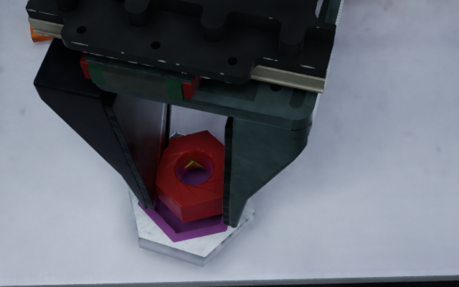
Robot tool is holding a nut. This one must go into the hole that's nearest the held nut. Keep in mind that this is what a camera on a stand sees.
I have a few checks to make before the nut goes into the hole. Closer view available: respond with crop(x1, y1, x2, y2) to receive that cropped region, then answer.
crop(130, 107, 310, 287)
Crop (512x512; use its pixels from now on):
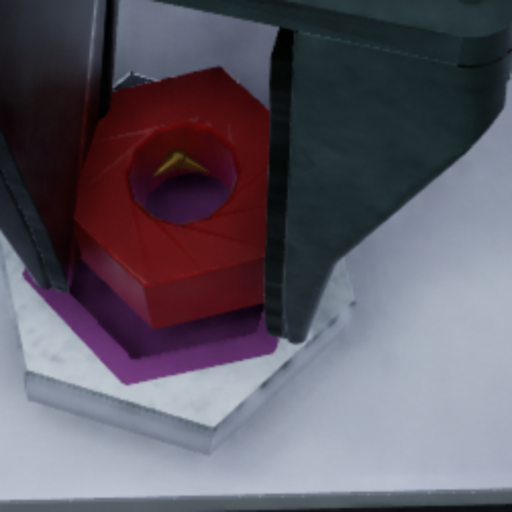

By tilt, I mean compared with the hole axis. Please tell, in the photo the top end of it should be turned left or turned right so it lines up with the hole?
right

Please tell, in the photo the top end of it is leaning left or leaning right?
left

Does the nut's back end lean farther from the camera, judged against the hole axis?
Yes

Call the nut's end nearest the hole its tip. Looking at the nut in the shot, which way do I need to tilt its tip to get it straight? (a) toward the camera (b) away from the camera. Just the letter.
b

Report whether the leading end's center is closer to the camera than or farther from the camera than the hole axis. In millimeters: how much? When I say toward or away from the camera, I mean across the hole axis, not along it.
1.9 mm farther

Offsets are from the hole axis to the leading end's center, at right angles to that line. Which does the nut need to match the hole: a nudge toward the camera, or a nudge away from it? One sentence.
It needs a nudge toward the camera.

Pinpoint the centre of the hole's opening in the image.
(171, 245)

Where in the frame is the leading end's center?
(191, 220)

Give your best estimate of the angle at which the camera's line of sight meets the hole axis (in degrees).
18

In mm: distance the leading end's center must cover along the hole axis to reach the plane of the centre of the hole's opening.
5.5 mm

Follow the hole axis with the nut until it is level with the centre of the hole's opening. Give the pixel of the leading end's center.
(189, 233)

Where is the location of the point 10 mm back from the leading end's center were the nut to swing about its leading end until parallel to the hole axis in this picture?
(194, 195)
